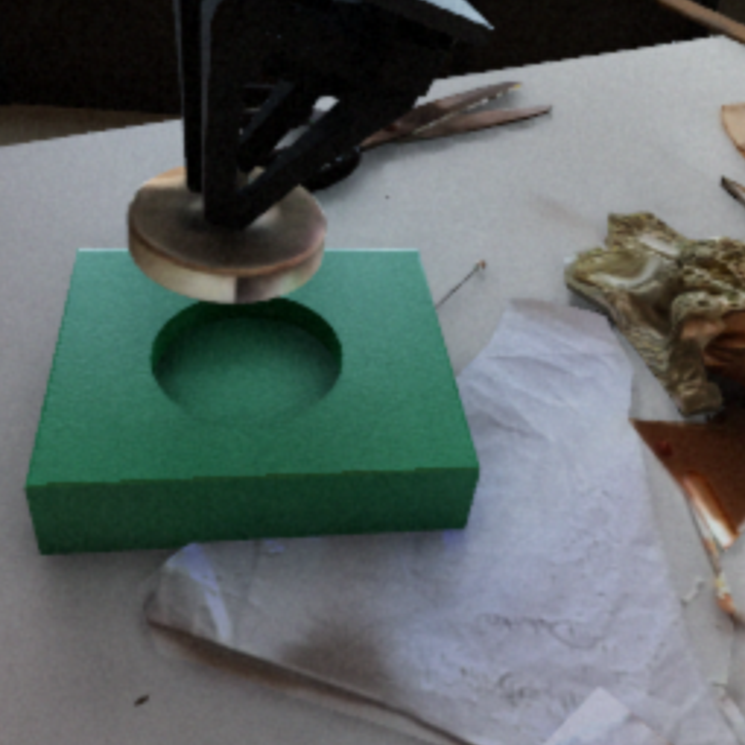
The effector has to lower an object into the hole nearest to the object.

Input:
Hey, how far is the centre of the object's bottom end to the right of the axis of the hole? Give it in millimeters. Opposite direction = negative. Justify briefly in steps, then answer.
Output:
Leading end at (227, 243), hole at (248, 353)
Gap along the axis ≈ 37.0 mm
Pushed straight in, it lands at (228, 321)
Its miss has a component of 20.0 px to the left
Scale that way ≈ 2.68 px/mm
Offset = 20.0 / 2.68 = 7.5 mm
So: -7.5
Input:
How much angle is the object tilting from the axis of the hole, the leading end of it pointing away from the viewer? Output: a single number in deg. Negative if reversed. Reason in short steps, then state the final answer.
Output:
If it were straight, the object would be seen about 54° from end-on
It's seen about 54° from end-on
Its top leans 54 - 54 = 0°
So: 0
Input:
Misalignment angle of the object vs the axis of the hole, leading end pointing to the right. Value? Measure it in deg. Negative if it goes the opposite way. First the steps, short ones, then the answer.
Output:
Leading end at (227, 243)
10 mm back along its center line: (228, 221)
If it were straight, that would be at (226, 220)
The difference has a component of 1.8 px to the right
At about 2.88 px/mm, that's 1.8 / 2.88 = 0.6 mm
Its top leans asin(0.6 / 10) = 3° that way, so its leading end points to the left
So: -3
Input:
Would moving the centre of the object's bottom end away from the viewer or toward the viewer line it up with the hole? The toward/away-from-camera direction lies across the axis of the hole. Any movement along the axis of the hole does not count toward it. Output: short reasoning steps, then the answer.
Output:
Leading end at (227, 243), hole at (248, 353)
Gap along the axis ≈ 37.0 mm
Pushed straight in, it lands at (228, 321)
Its miss has a component of 31.6 px away from the viewer
Scale that way ≈ 1.78 px/mm
Offset = 31.6 / 1.78 = 17.8 mm
So: toward
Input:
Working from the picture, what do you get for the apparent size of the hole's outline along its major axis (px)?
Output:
193
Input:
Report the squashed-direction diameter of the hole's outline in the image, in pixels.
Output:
131
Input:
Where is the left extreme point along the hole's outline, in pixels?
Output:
(150, 354)
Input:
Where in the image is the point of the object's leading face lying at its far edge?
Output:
(227, 191)
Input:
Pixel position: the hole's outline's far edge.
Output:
(247, 292)
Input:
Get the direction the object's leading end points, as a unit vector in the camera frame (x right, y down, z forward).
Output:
[-0.15, 0.78, 0.61]
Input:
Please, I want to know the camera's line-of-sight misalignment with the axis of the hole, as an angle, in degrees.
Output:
47
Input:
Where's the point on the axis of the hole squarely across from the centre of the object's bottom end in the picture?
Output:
(248, 274)
